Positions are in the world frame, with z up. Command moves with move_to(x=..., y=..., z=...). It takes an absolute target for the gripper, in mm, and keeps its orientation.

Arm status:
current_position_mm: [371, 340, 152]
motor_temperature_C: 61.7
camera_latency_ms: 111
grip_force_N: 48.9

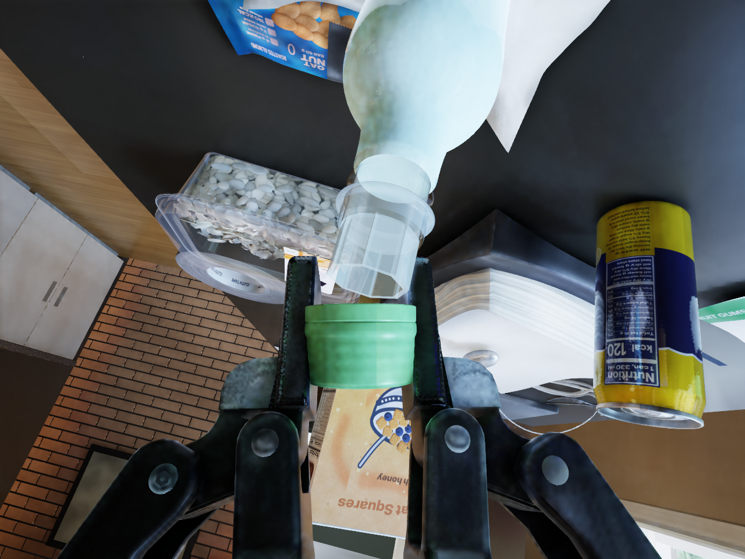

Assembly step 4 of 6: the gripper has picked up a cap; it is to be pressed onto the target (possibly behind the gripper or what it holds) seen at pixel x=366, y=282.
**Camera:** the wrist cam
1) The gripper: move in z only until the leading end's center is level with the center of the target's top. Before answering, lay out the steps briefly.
Now at [371, 340, 152]
Move by [0, 0, -7]
x: 371 + 0 = 371
y: 340 + 0 = 340
z: 152 - 7 = 145
Final answer: move_to(x=371, y=340, z=145)
